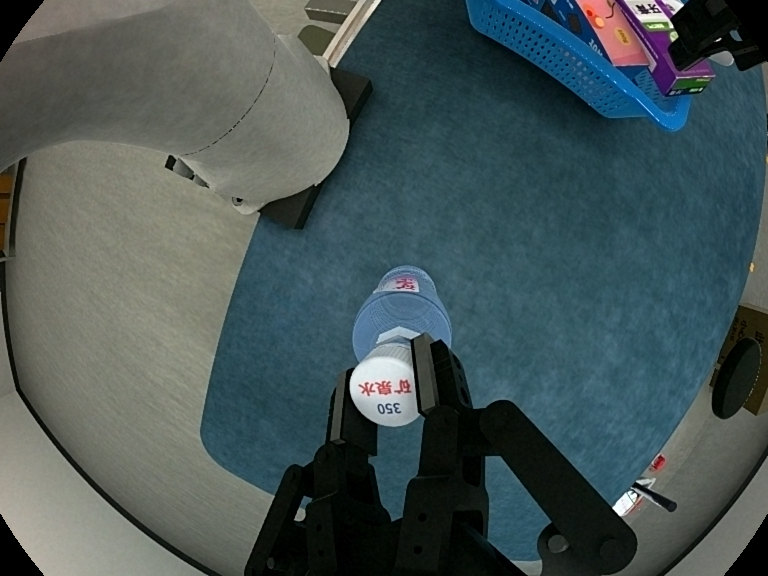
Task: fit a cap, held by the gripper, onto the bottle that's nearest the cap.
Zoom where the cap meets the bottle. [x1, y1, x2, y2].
[330, 310, 450, 430]
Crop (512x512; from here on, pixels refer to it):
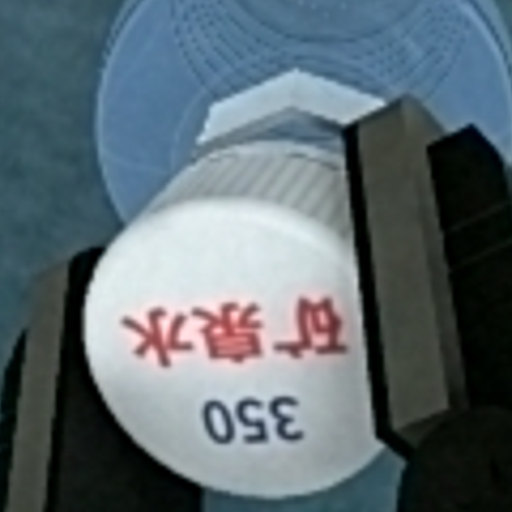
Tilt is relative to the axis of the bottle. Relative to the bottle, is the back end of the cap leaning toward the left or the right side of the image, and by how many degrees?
Toward the left side, 13 degrees
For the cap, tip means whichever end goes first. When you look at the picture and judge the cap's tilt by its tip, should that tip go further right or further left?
The tip should go further left.
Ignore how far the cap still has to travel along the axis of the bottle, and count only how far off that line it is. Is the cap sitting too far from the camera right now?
Yes
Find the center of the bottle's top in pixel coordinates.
(295, 226)
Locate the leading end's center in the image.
(286, 287)
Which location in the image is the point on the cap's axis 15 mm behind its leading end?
(243, 351)
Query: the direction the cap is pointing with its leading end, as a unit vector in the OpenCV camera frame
[0.31, -0.15, 0.94]
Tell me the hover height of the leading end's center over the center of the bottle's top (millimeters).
5.9 mm
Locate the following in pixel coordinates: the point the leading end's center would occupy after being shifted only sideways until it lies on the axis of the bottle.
(292, 249)
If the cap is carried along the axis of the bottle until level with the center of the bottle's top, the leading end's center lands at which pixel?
(289, 264)
